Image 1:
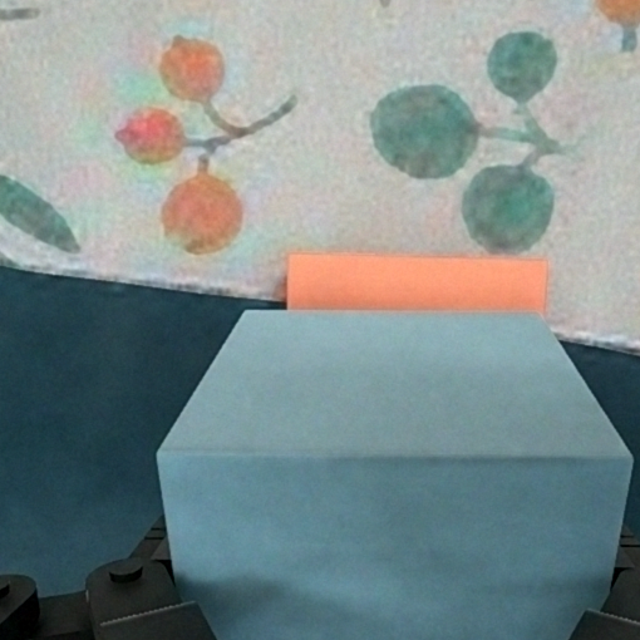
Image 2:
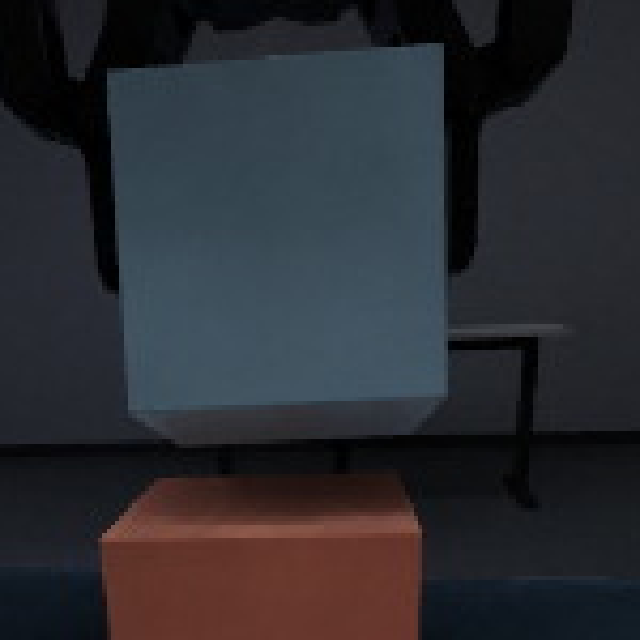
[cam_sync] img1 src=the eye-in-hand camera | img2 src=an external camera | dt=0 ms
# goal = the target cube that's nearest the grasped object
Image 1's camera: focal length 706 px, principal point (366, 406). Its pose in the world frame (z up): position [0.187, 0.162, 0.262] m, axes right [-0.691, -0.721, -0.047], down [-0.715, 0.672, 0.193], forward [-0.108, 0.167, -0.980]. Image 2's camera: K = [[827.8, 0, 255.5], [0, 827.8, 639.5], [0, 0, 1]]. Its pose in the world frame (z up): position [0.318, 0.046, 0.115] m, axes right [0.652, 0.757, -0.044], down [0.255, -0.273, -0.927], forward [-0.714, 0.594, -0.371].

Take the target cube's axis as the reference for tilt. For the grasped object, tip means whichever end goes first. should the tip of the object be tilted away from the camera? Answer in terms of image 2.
yes

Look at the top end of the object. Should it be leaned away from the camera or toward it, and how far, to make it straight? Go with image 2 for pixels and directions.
Toward the camera, 14 degrees

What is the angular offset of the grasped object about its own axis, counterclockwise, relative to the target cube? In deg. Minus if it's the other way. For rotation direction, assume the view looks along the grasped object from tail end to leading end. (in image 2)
1

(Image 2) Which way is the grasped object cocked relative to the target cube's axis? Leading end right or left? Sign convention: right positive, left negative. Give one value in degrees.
0

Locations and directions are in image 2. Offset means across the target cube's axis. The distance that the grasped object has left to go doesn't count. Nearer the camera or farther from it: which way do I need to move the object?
Nearer the camera.

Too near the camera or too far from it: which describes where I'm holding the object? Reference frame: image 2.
Too far from it.
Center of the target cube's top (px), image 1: (412, 384)
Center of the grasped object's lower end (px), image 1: (389, 441)
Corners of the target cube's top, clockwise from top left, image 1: (285, 250), (552, 257), (532, 511), (284, 501)
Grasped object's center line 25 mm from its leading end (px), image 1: (389, 494)
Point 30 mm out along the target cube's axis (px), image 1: (414, 405)
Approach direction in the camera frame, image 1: [0.05, -0.19, 0.98]
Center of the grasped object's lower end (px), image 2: (290, 426)
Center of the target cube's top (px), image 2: (268, 499)
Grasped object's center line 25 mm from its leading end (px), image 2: (286, 325)
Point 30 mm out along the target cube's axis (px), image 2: (263, 375)
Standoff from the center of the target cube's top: 16.2 mm
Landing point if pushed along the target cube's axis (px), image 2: (292, 489)
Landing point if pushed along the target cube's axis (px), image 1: (390, 427)
